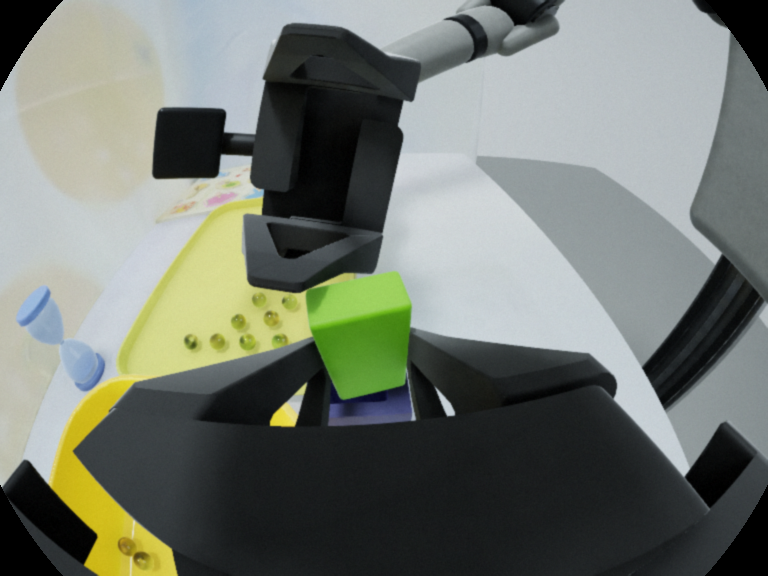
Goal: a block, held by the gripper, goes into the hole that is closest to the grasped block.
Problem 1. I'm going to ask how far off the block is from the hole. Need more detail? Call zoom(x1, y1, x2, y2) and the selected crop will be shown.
zoom(230, 180, 470, 420)
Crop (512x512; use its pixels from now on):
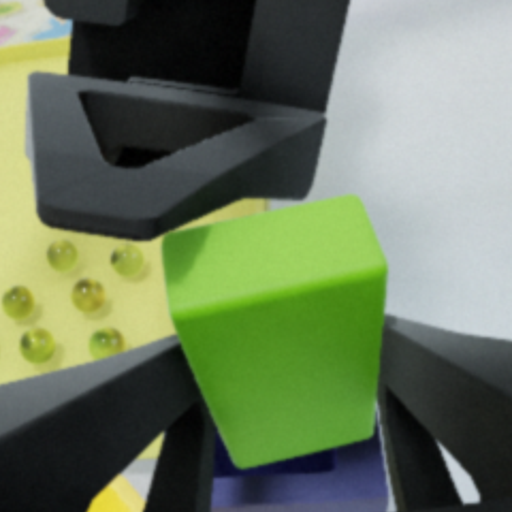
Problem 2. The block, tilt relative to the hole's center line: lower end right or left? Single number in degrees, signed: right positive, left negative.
2
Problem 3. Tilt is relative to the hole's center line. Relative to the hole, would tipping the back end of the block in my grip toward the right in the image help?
Yes
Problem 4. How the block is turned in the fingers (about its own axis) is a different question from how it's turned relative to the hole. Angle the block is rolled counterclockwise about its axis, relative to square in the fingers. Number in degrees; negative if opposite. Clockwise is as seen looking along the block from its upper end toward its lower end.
10
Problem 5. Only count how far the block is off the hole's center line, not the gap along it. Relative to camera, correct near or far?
Far
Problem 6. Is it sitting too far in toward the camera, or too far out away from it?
Too far in toward the camera
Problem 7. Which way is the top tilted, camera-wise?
Toward the camera.
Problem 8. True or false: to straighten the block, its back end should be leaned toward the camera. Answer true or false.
false
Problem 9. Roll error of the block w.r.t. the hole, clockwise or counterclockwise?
counterclockwise
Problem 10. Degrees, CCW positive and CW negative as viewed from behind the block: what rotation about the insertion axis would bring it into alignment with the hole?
-10°
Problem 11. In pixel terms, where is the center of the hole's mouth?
x=265, y=442
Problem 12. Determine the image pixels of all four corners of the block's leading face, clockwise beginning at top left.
x=223, y=409, x=355, y=378, x=375, y=439, x=236, y=472
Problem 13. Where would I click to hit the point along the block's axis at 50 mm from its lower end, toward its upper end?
x=275, y=284
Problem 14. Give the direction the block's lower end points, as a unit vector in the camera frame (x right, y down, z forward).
[0.02, 0.65, 0.76]
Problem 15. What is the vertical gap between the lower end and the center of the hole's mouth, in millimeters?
10 mm
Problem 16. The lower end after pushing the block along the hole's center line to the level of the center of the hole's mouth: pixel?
x=300, y=446
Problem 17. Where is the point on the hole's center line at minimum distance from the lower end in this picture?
x=260, y=420
